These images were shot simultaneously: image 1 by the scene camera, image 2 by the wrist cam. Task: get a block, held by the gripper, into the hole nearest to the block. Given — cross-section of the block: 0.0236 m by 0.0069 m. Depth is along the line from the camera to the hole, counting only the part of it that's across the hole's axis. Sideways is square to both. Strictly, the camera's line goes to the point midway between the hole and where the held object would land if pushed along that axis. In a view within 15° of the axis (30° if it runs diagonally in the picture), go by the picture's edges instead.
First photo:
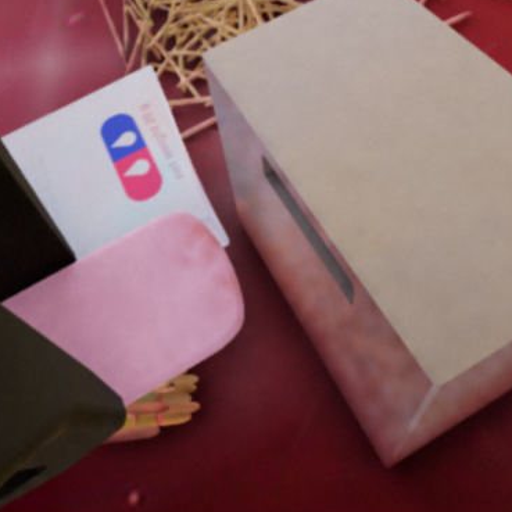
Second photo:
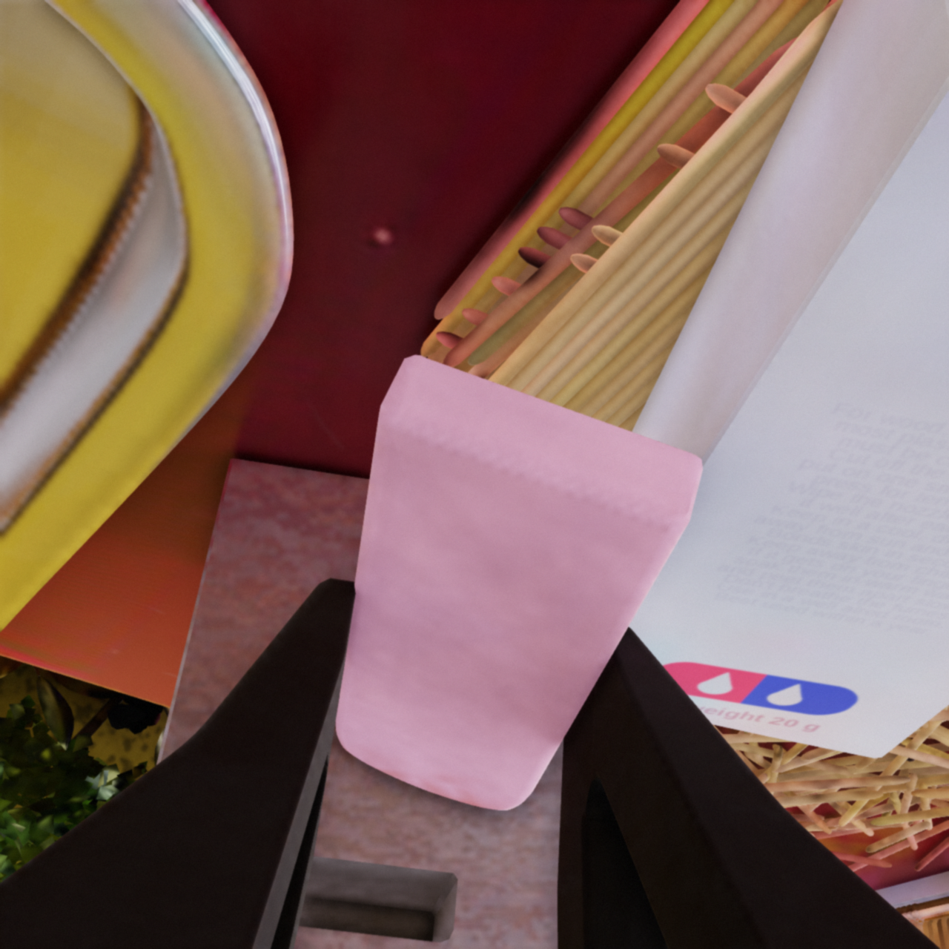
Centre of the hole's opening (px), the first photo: (303, 223)
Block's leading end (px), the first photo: (227, 257)
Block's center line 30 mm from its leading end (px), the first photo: (75, 344)
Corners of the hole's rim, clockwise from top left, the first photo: (260, 150), (354, 286), (352, 306), (264, 175)
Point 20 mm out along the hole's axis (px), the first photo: (190, 285)
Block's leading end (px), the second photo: (429, 766)
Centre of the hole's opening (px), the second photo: (354, 896)
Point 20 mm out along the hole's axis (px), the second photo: (368, 852)
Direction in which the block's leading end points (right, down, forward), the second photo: [-0.16, 0.57, 0.81]
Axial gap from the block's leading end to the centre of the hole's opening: 11.9 mm
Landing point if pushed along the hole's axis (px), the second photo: (417, 797)
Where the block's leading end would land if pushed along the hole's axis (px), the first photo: (285, 226)
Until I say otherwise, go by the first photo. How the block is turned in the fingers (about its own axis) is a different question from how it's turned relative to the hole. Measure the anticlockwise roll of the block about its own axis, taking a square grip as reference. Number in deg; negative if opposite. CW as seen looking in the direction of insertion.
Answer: -14
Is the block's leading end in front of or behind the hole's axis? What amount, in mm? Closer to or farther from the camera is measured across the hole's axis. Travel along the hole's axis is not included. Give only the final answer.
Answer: Behind, 14.5 mm
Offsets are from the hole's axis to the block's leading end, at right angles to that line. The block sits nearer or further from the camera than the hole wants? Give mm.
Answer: Further, 14.5 mm.
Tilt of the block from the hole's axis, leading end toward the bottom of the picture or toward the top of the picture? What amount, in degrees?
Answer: Up, 1 degree
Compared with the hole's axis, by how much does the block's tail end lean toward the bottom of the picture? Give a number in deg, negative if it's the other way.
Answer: 1
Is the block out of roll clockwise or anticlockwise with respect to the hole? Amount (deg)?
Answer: Clockwise, 14 degrees
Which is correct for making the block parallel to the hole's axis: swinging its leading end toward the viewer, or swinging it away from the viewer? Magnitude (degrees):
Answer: Away, 1 degree
